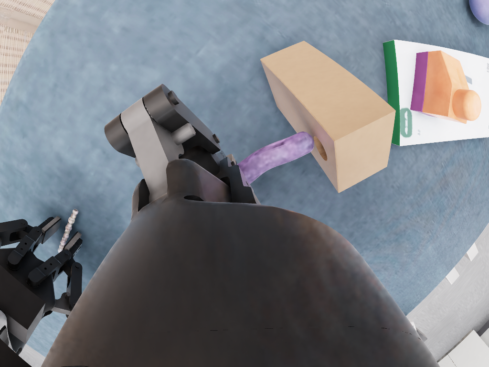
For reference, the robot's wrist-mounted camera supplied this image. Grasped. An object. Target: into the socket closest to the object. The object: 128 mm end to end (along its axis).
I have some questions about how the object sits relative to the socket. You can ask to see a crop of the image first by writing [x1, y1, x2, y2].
[240, 80, 350, 190]
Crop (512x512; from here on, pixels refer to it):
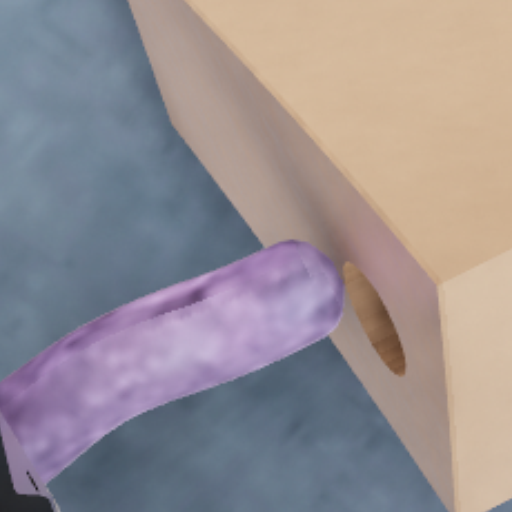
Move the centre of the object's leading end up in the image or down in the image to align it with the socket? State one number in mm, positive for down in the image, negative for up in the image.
8
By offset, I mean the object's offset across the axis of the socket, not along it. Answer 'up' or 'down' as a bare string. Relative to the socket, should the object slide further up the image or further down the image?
down
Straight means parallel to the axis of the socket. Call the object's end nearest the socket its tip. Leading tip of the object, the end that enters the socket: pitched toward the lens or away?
Toward the lens
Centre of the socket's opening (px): [374, 319]
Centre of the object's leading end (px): [339, 275]
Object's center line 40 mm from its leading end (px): [80, 388]
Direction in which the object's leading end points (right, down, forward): [0.88, -0.38, -0.28]
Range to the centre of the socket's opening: 16.5 cm
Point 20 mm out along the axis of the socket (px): [246, 382]
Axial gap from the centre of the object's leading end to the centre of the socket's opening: 2 mm
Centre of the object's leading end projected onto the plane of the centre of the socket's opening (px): [349, 270]
